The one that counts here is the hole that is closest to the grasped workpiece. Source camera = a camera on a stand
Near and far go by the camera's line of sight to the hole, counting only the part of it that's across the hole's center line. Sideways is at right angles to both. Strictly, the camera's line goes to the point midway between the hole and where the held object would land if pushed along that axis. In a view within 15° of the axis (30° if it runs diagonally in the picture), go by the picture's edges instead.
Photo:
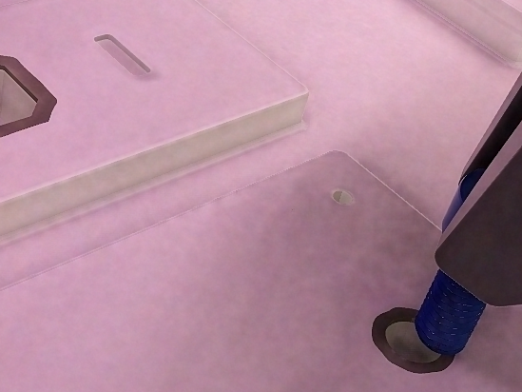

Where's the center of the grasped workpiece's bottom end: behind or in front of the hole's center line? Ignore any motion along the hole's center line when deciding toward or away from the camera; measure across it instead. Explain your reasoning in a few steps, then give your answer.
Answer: Leading end at (439, 332), hole at (414, 339)
Gap along the axis ≈ 0.8 mm
Pushed straight in, it lands at (438, 336)
Its miss has a component of 13.2 px away from the viewer
Scale that way ≈ 4.63 px/mm
Offset = 13.2 / 4.63 = 2.9 mm
Answer: behind

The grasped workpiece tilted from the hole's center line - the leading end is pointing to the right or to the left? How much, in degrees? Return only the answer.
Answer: 3 degrees left

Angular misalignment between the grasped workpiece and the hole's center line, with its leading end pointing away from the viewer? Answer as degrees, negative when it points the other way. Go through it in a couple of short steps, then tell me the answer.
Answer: If it were straight, the grasped workpiece would be seen about 48° from end-on
It's seen about 42° from end-on
Its top leans 48 - 42 = 6° toward the viewer, so its leading end points away from the viewer
Answer: 6

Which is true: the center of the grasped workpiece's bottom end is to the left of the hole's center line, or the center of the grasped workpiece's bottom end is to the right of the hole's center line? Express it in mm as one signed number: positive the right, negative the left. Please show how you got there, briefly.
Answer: Leading end at (439, 332), hole at (414, 339)
Gap along the axis ≈ 0.8 mm
Pushed straight in, it lands at (438, 336)
Its miss has a component of 21.0 px to the right
Scale that way ≈ 6.87 px/mm
Offset = 21.0 / 6.87 = 3.1 mm
Answer: 3.1

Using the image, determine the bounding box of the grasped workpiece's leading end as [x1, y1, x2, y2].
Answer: [413, 309, 466, 356]

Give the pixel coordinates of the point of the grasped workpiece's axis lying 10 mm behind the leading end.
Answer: (461, 290)

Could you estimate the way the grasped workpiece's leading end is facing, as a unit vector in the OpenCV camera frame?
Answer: [-0.23, 0.77, 0.60]

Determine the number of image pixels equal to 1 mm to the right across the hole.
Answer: 6.9
